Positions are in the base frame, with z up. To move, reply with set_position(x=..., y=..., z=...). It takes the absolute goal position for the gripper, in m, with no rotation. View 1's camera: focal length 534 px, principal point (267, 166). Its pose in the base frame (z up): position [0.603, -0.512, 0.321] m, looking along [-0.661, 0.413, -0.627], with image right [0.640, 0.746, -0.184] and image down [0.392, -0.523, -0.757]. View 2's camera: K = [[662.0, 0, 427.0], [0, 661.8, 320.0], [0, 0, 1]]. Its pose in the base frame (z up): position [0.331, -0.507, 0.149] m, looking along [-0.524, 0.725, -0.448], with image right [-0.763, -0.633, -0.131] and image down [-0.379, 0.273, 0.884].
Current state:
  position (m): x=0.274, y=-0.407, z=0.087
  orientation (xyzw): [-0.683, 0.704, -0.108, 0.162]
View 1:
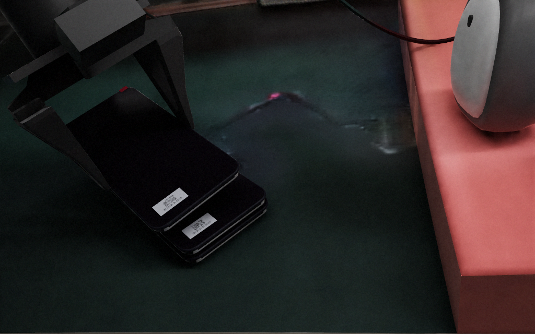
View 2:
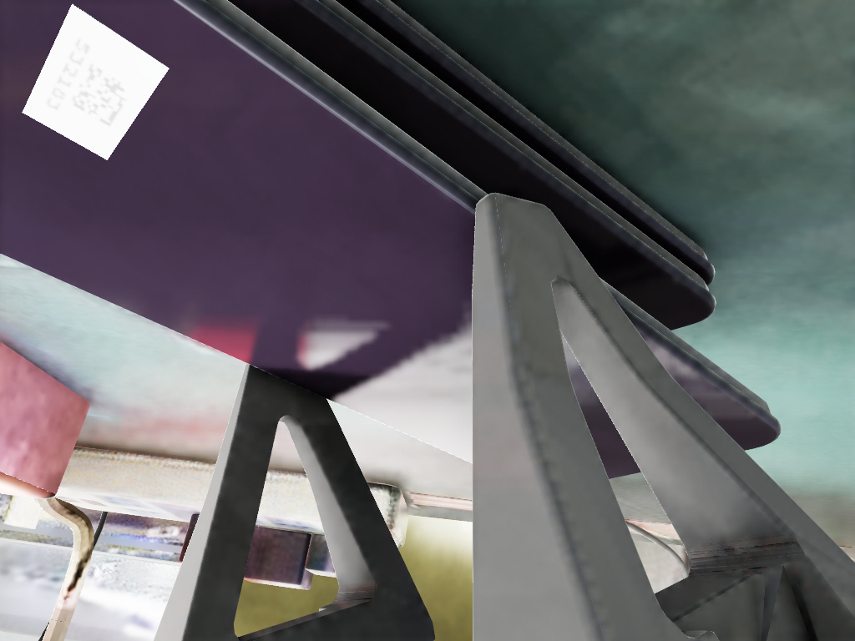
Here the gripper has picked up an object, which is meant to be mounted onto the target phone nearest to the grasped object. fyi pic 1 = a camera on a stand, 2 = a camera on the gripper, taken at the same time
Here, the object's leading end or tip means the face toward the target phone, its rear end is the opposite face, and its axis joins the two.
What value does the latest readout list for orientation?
[-0.683, 0.704, -0.108, 0.162]
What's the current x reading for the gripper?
0.274 m
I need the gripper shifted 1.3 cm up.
set_position(x=0.274, y=-0.407, z=0.100)
